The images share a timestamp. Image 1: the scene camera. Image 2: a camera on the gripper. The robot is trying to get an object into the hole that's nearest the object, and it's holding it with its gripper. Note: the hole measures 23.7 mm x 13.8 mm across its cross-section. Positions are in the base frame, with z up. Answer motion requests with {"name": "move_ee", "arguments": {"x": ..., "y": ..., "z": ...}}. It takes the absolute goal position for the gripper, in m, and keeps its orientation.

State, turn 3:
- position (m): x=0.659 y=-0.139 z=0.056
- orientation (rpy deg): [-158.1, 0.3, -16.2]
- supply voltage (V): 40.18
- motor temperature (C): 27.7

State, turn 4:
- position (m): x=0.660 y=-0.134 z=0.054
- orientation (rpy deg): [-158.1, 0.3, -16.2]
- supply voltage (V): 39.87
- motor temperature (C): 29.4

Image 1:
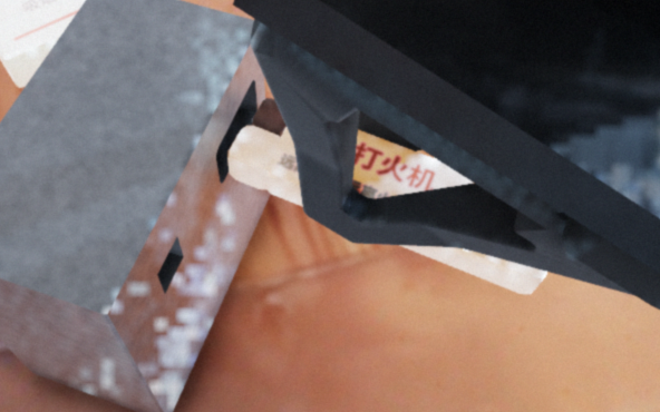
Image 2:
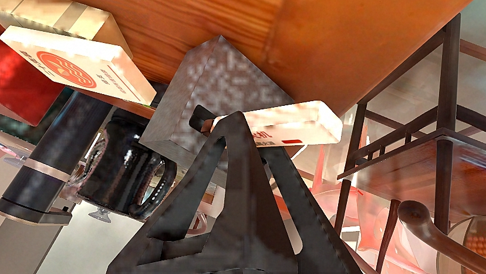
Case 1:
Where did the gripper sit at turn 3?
x=0.659 y=-0.139 z=0.056

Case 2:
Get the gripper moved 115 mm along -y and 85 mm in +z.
{"name": "move_ee", "arguments": {"x": 0.660, "y": -0.249, "z": 0.139}}
